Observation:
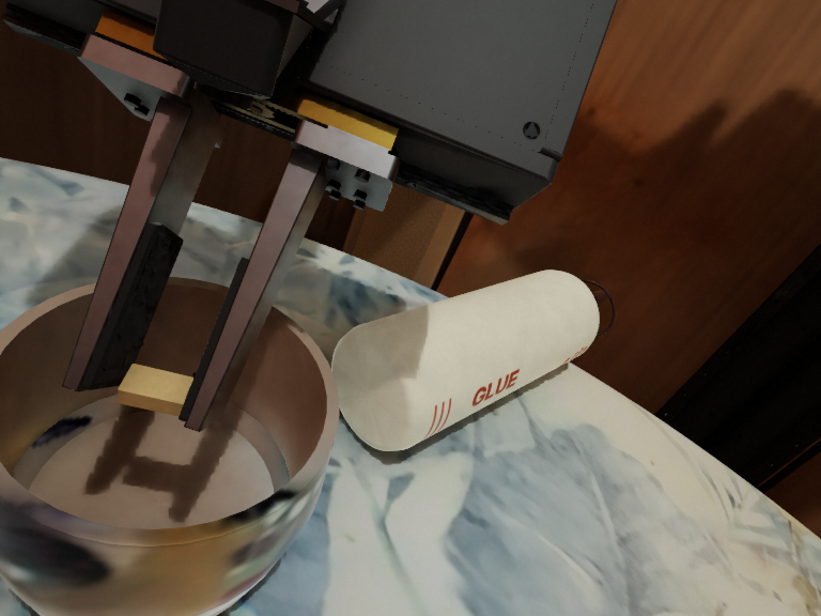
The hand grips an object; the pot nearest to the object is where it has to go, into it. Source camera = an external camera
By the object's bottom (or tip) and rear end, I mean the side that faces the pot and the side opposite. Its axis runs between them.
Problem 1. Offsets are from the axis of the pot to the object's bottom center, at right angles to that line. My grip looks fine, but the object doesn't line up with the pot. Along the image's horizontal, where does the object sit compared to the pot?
To the left of it.
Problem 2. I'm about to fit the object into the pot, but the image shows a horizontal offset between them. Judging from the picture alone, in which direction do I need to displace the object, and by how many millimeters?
Right, 4 mm.
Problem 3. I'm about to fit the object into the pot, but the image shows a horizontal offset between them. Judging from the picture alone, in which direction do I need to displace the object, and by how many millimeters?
Right, 4 mm.
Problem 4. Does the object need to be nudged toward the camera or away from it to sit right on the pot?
Away from it
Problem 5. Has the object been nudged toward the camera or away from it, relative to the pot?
Toward it
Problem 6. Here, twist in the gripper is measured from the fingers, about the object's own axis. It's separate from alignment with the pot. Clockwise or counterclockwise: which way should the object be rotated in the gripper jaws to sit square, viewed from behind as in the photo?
Clockwise
